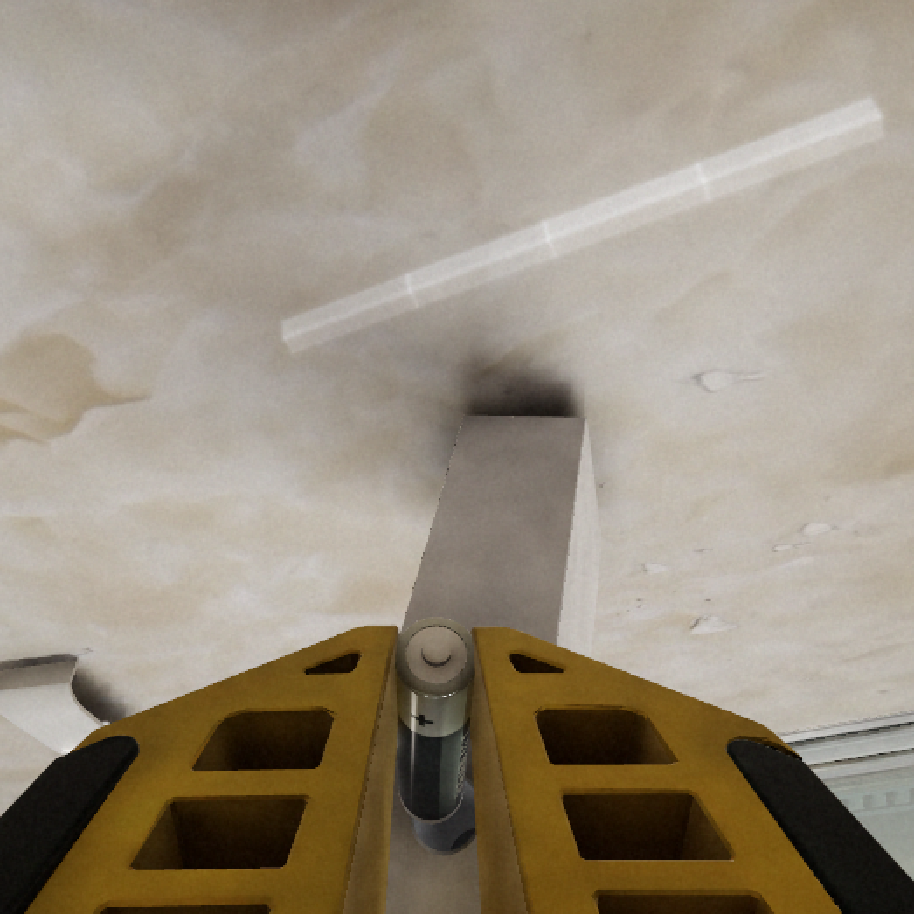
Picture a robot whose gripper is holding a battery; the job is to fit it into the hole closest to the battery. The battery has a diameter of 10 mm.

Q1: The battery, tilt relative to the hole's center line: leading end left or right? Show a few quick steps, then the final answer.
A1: Leading end at (431, 790)
30 mm back along its center line: (434, 703)
If it were straight, that would be at (378, 707)
The difference has a component of 54.1 px right
At about 7.55 px/mm, that's 54.1 / 7.55 = 7.2 mm
Its back end leans asin(7.2 / 30) = 14° that way, so its leading end points left
=> Left
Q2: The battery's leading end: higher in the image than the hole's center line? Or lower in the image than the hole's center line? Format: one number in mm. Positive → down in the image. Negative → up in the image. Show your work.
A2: Leading end at (431, 790), hole at (446, 812)
Gap along the axis ≈ 3.7 mm
Pushed straight in, it lands at (436, 798)
Its miss has a component of 13.9 px up in the image
Scale that way ≈ 6.94 px/mm
Offset = 13.9 / 6.94 = 2.0 mm
=> -2.0
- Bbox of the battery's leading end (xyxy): [399, 757, 463, 826]
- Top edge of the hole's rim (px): (446, 775)
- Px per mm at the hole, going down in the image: 7.0
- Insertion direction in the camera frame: [0.21, 0.72, 0.66]
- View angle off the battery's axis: 19°
